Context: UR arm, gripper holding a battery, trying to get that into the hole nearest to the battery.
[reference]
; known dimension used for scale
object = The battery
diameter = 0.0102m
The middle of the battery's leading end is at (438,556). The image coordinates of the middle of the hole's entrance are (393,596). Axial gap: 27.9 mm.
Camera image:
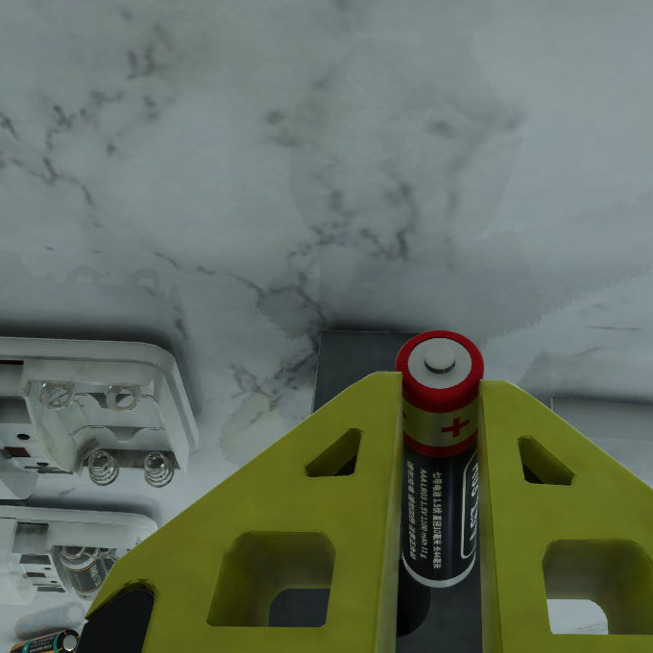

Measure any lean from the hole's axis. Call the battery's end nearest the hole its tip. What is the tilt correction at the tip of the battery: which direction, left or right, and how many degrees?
Left, 8°
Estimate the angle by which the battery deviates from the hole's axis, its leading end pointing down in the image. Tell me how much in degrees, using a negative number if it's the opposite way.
+15
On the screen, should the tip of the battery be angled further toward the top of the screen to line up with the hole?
Yes
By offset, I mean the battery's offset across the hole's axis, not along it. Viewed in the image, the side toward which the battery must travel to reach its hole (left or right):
Left
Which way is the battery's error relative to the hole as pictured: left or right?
Right
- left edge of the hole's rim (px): (356,595)
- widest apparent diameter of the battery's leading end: 73 px
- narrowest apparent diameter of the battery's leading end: 68 px
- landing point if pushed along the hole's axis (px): (413,599)
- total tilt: 17°
